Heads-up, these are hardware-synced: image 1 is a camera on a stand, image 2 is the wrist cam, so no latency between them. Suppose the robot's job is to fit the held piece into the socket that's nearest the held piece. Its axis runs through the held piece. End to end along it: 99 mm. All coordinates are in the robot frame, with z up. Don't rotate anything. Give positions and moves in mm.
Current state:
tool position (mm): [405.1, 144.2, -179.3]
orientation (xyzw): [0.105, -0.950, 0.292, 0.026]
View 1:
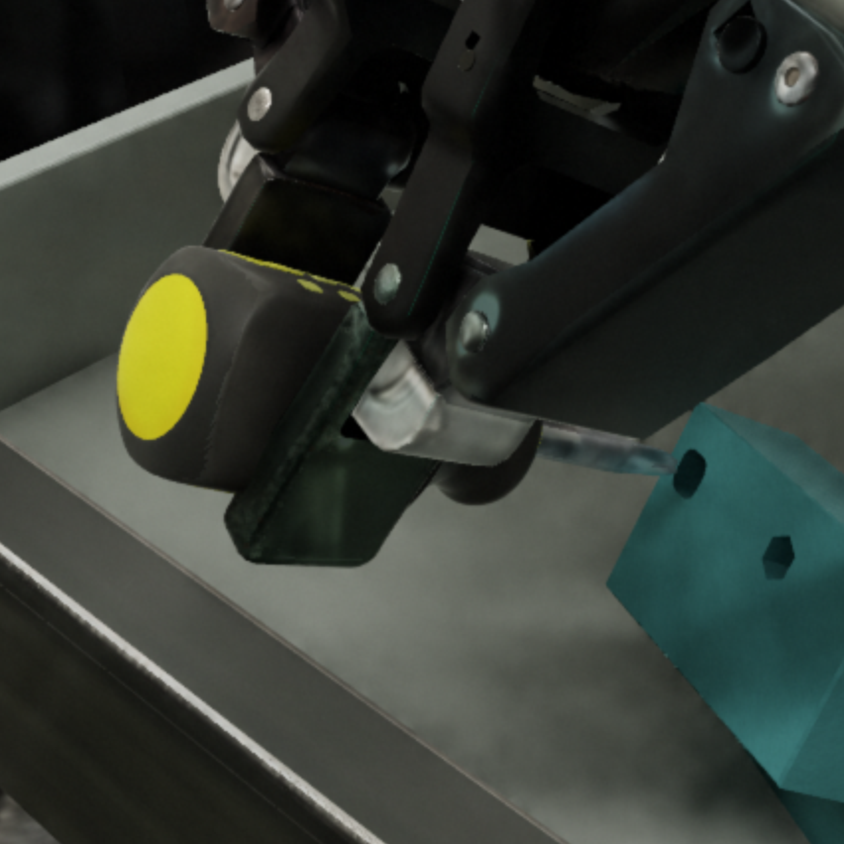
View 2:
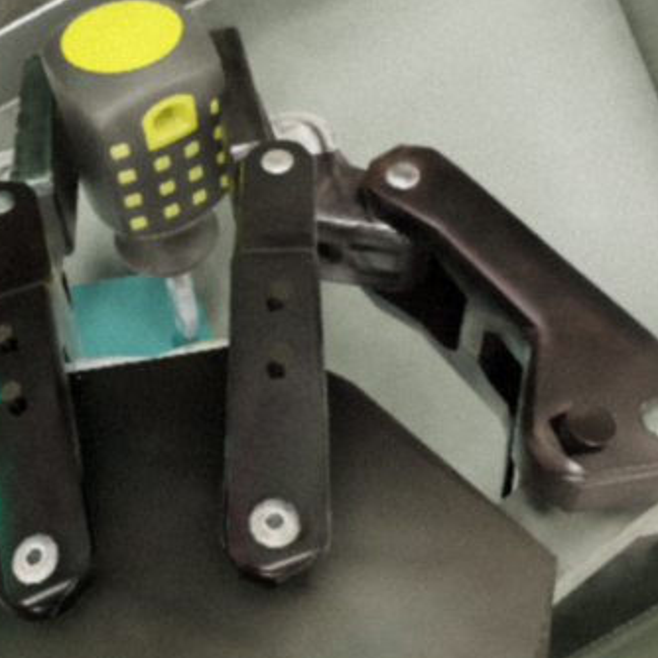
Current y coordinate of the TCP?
144.2
